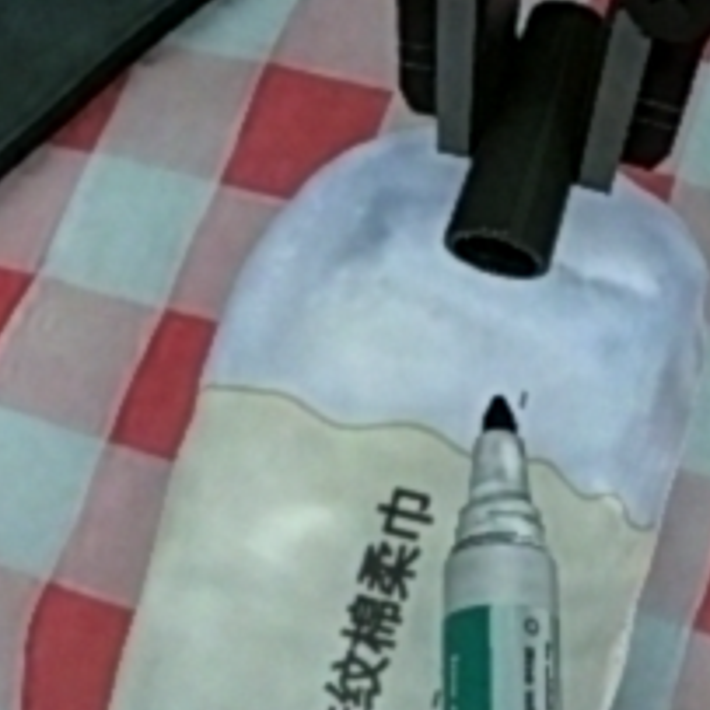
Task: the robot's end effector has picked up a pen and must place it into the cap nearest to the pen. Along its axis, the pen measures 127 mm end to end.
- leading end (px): (498, 396)
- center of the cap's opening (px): (495, 255)
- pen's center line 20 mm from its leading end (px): (499, 520)
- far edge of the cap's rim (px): (491, 271)
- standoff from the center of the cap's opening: 19.5 mm
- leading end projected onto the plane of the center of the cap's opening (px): (533, 277)
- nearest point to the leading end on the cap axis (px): (458, 376)
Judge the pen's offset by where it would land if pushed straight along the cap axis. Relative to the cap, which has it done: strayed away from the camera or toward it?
away
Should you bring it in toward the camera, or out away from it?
In toward the camera
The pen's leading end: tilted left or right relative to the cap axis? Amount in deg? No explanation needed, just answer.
left, 14 deg
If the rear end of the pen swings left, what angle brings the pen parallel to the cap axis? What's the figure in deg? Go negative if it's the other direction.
14
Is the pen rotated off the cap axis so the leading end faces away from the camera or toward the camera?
away
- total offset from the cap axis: 7.5 mm
